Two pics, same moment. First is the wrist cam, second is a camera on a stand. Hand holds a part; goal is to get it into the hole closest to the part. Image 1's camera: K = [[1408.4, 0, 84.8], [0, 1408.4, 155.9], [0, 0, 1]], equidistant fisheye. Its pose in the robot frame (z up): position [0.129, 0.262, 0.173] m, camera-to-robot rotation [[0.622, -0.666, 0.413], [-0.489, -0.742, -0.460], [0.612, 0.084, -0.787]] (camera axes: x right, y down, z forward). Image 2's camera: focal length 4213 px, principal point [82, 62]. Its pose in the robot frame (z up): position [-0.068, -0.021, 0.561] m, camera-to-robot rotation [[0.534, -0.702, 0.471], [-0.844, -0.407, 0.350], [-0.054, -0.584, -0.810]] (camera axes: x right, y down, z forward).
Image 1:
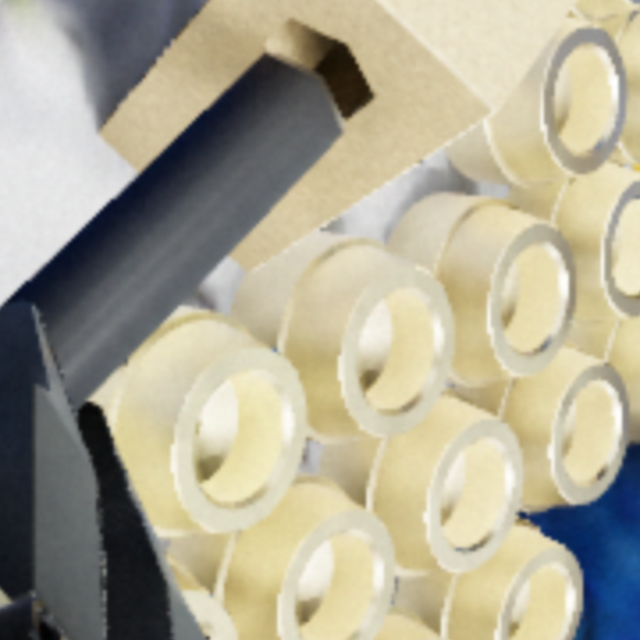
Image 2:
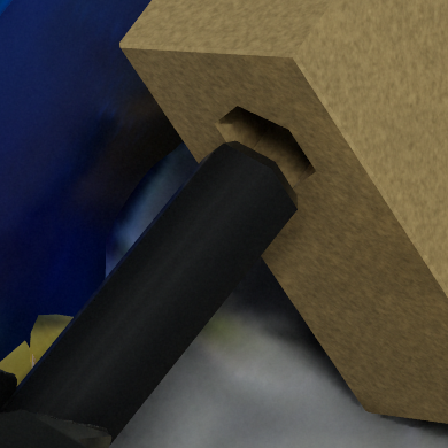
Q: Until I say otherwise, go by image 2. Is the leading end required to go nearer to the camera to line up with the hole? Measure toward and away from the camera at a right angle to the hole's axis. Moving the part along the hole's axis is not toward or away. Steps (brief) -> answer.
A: Image 2: leading end at [257, 174], hole at [264, 147]
Image 1: leading end at [300, 95], hole at [319, 70]
Let g be the gap along the axis, d the offset away from image 2's camera, and s the offset to the right in image 2
s ≈ 1.5 mm
In image 2 it looks 3.8 mm out along the axis: 0.88 g + 0.48 d = 3.8
In image 1 it looks 0.2 mm across the axis (right is positive): -0.83 d + 0.56 s = 0.2
Solving: g = 3.9 mm, d = 0.8 mm
So: yes
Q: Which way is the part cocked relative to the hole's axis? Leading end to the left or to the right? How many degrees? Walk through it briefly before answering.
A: Leading end at [257, 174]
30 mm back along its center line: [141, 318]
If it were straight, that would be at [151, 321]
The difference has a component of 10.0 px to the left
At about 6.89 px/mm, that's 10.0 / 6.89 = 1.5 mm
Its back end leans asin(1.5 / 30) = 3° that way, so its leading end points to the right
So: 3 deg right
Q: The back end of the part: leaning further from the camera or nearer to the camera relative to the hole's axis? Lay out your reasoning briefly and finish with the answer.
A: If it were straight, the part would be seen about 62° from end-on
It's seen about 64° from end-on
Its back end leans 64 - 62 = 2° further from the camera, so its leading end points nearer to the camera
So: further
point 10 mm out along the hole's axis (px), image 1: [277, 119]
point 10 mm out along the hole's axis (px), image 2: [230, 195]
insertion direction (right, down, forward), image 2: [0.53, -0.70, 0.47]
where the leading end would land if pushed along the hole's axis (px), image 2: [271, 155]
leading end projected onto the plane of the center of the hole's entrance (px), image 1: [316, 76]
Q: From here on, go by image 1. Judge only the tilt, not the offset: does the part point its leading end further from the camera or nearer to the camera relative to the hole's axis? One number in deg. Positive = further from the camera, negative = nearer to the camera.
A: 1
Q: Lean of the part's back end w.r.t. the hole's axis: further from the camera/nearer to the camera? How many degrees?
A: 1 deg nearer
